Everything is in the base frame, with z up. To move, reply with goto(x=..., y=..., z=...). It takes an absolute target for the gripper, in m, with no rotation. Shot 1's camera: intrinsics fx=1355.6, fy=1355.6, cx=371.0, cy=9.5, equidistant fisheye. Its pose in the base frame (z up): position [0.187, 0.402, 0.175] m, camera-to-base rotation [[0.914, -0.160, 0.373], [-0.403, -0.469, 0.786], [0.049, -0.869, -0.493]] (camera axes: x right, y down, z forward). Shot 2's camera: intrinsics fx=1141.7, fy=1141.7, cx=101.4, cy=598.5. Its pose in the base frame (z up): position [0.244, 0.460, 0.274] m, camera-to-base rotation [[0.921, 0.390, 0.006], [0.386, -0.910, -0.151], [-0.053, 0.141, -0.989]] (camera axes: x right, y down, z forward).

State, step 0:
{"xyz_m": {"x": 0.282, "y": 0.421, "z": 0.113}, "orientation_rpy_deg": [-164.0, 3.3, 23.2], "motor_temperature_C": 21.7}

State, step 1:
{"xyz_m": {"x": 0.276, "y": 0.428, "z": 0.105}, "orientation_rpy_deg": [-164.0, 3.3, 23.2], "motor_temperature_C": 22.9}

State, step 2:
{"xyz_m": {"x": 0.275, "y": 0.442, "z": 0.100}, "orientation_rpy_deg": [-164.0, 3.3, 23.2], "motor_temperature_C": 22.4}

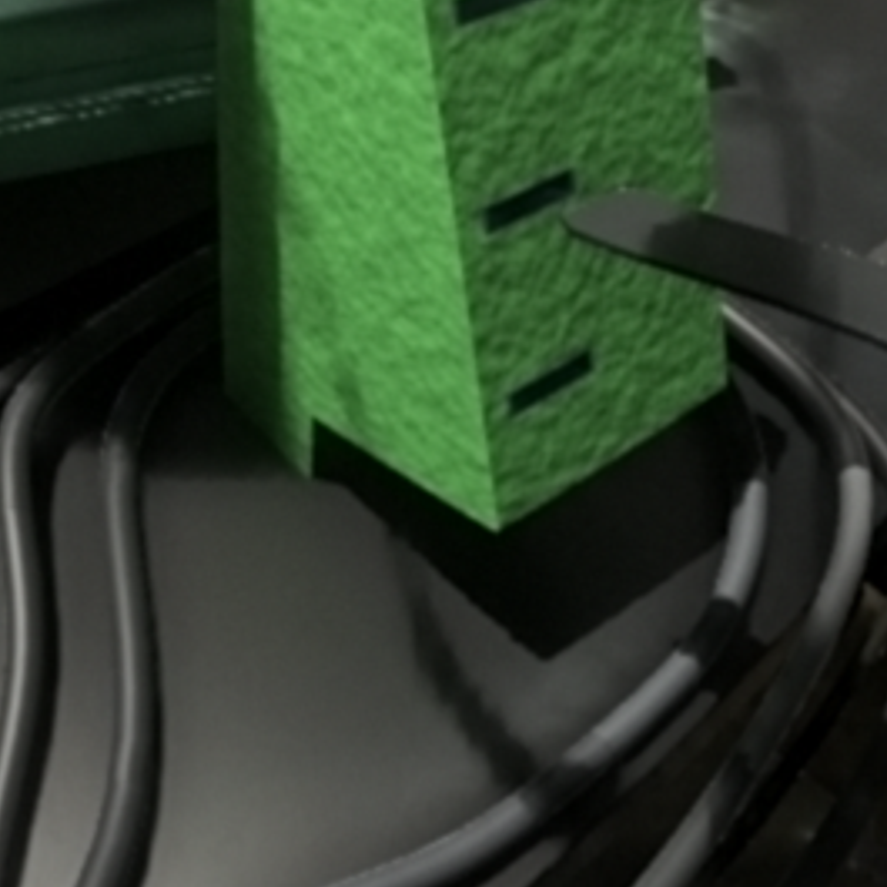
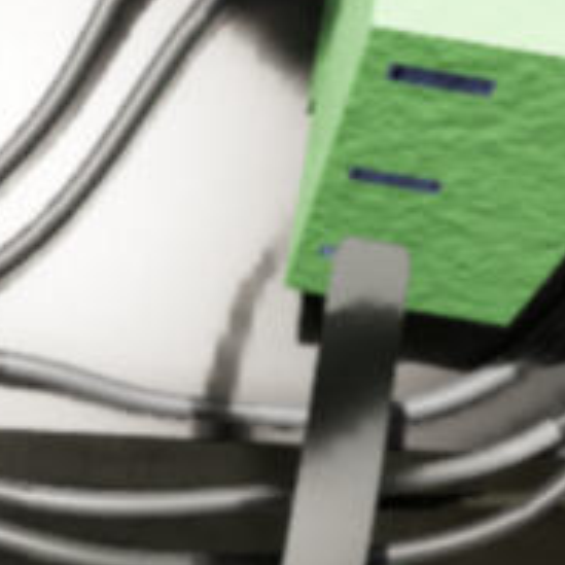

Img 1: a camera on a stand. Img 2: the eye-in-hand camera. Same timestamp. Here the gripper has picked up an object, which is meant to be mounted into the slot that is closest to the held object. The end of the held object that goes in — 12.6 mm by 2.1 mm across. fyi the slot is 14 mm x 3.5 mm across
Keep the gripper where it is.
goto(x=0.275, y=0.442, z=0.100)

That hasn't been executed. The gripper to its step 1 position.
goto(x=0.276, y=0.428, z=0.105)

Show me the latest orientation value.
[-164.0, 3.3, 23.2]

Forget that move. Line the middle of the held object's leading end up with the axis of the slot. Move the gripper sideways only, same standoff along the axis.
goto(x=0.277, y=0.441, z=0.097)
